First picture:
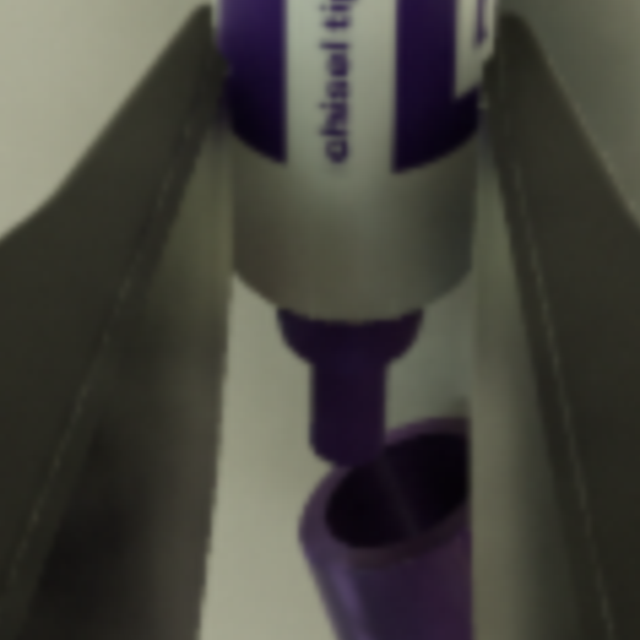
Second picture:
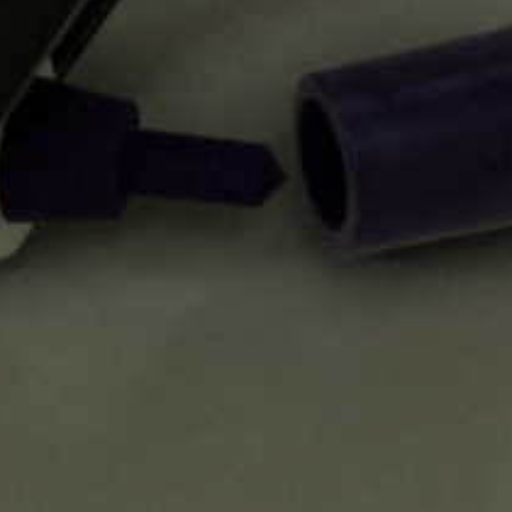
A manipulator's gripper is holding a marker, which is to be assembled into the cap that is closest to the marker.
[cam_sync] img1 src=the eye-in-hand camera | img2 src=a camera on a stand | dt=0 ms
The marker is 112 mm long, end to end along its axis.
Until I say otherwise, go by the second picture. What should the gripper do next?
Swing the marker's tail end 19 degrees toward the bottom of the picture and 17 degrees toward the viewer, pivoting on its leading end. Shift the marker 0.0025 m away from the viewer. Then push it straight in.
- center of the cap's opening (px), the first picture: [403, 488]
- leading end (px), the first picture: [347, 461]
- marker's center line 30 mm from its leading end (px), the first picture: [353, 91]
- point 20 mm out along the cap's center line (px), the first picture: [288, 236]
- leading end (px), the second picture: [288, 178]
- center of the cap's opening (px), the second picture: [321, 165]
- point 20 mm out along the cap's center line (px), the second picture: [52, 221]
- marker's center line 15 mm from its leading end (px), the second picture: [82, 155]
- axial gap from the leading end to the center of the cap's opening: 0.0035 m
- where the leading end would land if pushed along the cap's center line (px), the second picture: [332, 169]
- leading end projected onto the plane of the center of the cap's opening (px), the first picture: [367, 505]

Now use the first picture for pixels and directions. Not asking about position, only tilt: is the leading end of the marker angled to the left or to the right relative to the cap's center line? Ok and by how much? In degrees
left, 19 degrees

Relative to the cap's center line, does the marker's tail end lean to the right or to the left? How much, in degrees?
right, 19 degrees
